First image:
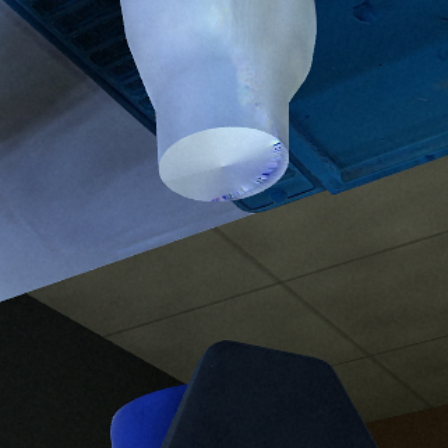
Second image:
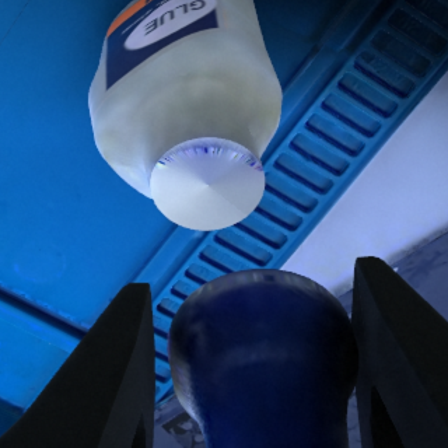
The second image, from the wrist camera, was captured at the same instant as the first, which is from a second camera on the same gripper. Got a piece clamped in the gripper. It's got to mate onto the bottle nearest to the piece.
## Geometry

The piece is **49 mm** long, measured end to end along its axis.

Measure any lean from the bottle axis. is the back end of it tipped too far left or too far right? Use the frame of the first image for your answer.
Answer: right
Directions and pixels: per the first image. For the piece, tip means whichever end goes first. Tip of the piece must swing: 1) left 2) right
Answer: 2
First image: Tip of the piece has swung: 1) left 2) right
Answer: 1
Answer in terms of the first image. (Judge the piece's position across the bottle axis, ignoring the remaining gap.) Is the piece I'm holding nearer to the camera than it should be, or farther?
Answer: It's farther than it should be.
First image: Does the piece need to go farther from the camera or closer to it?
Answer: Closer to the camera, by 3.4 mm.
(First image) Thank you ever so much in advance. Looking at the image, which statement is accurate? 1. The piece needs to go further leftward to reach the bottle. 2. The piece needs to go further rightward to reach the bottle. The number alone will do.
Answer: 2
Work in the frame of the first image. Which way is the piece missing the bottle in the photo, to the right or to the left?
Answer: It's missing it to the left.
